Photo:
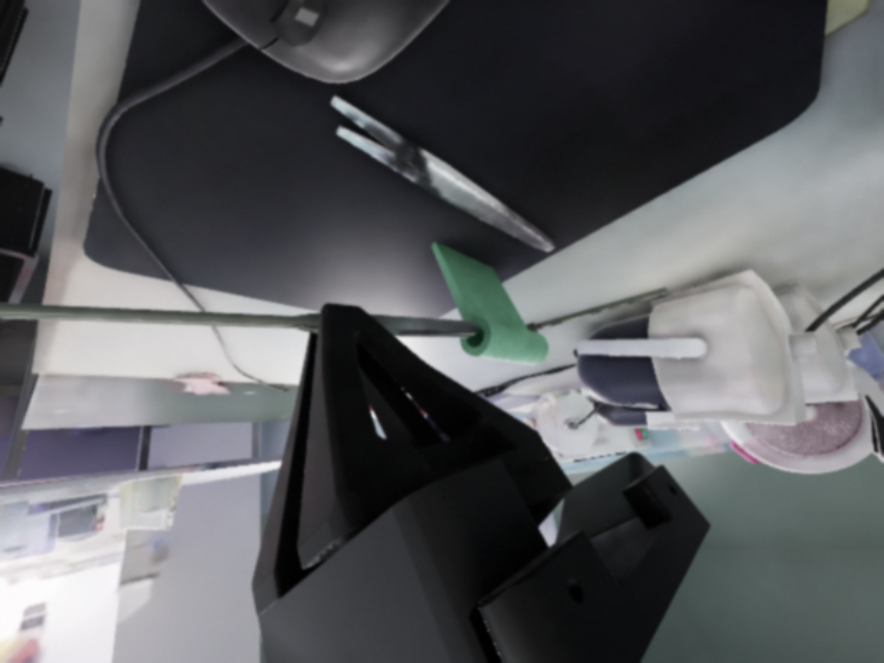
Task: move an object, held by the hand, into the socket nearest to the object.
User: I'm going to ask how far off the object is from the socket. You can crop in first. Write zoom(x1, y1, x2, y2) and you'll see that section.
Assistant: zoom(390, 280, 530, 420)
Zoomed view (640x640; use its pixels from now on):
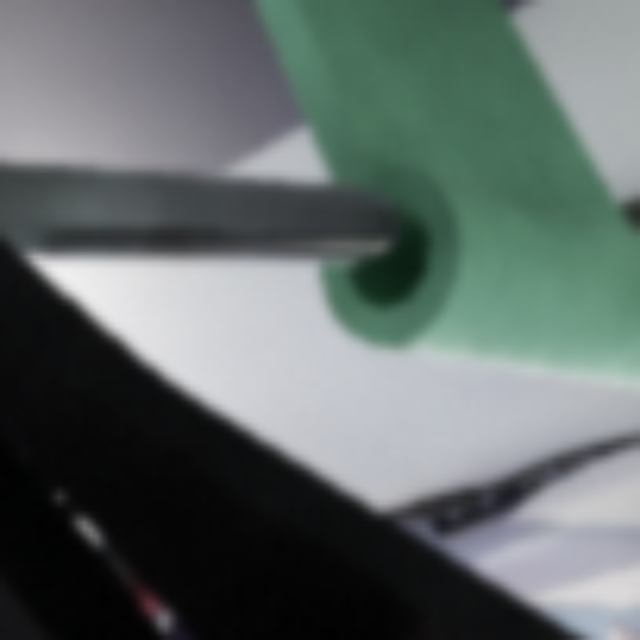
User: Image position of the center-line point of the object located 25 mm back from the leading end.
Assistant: [224, 218]
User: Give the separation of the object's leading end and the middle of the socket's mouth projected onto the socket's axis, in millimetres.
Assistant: 1.9 mm
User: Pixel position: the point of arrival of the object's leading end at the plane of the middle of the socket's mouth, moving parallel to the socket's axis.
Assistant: [392, 227]
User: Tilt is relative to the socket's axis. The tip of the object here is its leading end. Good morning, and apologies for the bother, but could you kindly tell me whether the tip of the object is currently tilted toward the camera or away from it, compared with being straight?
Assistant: Away
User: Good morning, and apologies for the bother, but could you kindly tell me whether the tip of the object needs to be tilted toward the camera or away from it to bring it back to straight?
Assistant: Toward
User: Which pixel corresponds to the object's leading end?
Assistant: [381, 225]
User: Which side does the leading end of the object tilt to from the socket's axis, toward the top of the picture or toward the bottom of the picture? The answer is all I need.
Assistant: up
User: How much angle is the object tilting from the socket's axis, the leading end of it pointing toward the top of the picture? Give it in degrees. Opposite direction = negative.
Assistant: 7
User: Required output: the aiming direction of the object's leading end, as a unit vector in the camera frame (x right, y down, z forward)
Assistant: [0.69, 0.02, 0.73]
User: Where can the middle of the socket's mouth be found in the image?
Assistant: [388, 256]
